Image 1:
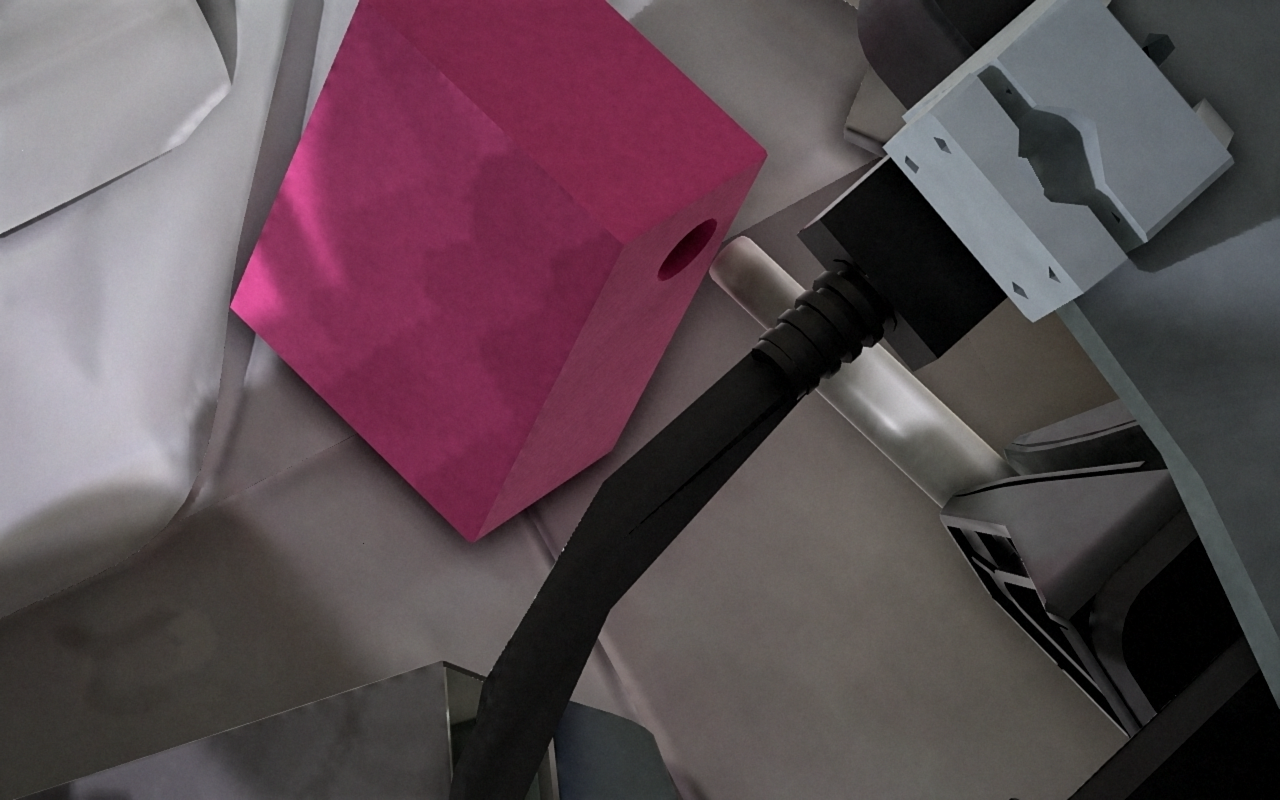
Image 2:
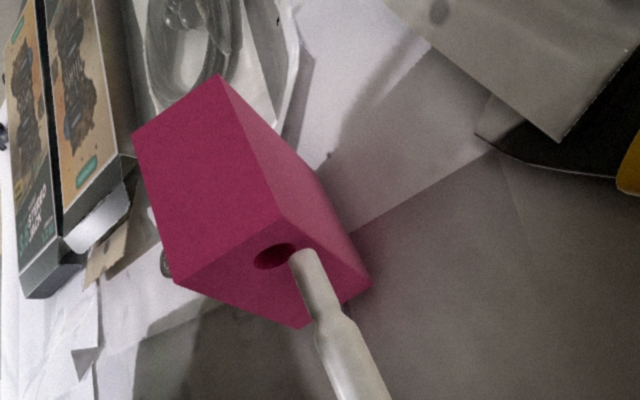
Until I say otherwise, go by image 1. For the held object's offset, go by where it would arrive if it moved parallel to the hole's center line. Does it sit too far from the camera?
Yes.
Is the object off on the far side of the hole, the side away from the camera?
Yes
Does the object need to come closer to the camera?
Yes.
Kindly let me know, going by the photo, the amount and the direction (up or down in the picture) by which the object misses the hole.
Up, 3 mm
